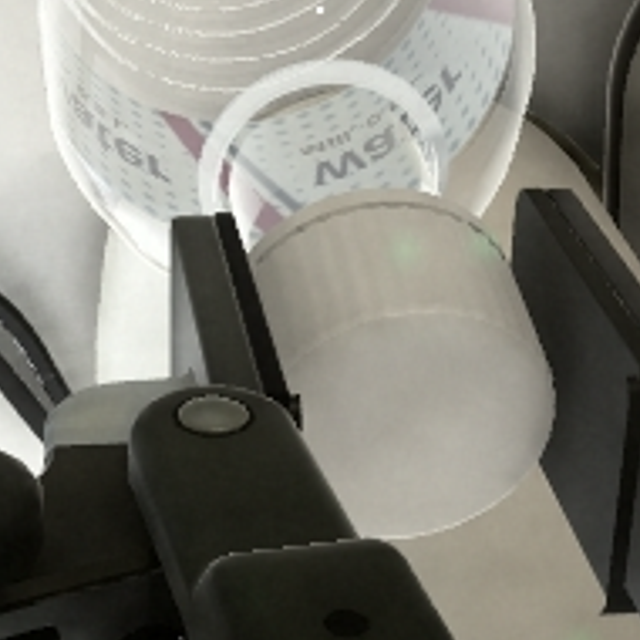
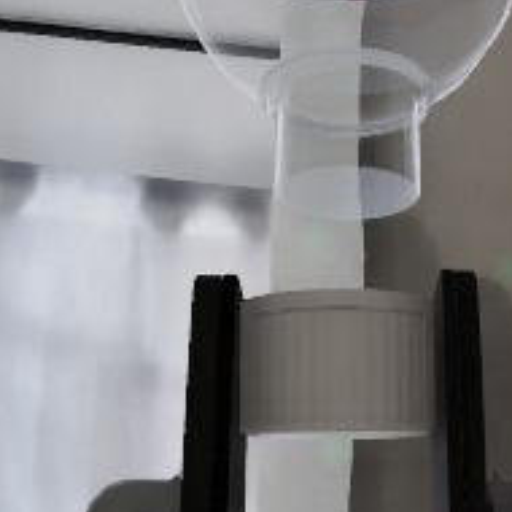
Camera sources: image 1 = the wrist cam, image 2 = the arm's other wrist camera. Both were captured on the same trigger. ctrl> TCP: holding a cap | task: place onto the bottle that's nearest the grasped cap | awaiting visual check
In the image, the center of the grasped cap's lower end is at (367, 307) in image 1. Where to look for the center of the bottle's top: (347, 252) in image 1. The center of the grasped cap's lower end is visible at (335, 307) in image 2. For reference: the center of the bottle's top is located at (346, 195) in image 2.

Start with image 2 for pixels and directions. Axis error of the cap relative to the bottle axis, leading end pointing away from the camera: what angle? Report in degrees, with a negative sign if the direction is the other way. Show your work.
Leading end at (335, 307)
10 mm back along its center line: (336, 378)
If it were straight, that would be at (335, 377)
The difference has a component of 1.2 px away from the camera
At about 1.37 px/mm, that's 1.2 / 1.37 = 0.9 mm
Its tail end leans asin(0.9 / 10) = 5° that way, so its leading end points towards the camera
=> -5
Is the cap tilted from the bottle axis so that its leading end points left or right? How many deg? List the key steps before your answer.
Leading end at (335, 307)
10 mm back along its center line: (336, 378)
If it were straight, that would be at (335, 377)
The difference has a component of 1.1 px right
At about 7.25 px/mm, that's 1.1 / 7.25 = 0.2 mm
Its tail end leans asin(0.2 / 10) = 1° that way, so its leading end points left
=> Left, 1°
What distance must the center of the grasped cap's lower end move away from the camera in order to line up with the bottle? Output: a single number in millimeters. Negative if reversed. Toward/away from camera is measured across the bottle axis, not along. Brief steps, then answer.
Image 2: leading end at (335, 307), bottle at (346, 195)
Image 1: leading end at (367, 307), bottle at (347, 252)
Let g be the gap along the axis, d the offset away from image 2's camera, and s the offset to the right in image 2
s ≈ -1.6 mm
In image 2 it looks 15.8 mm out along the axis: 0.93 g + 0.37 d = 15.8
In image 1 it looks 5.6 mm out along the axis: 0.53 g + 0.8 d + 0.27 s = 5.6
Solving: g = 19.0 mm, d = -5.0 mm
=> 5.0
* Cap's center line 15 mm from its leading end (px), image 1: (399, 410)
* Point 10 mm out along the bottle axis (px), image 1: (364, 302)
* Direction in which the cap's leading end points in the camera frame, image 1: [-0.07, -0.58, 0.81]
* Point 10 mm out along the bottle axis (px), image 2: (346, 257)
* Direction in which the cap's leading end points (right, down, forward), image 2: [-0.01, -0.93, 0.37]
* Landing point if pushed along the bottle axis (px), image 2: (336, 182)
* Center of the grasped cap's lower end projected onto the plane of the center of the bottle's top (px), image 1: (335, 209)
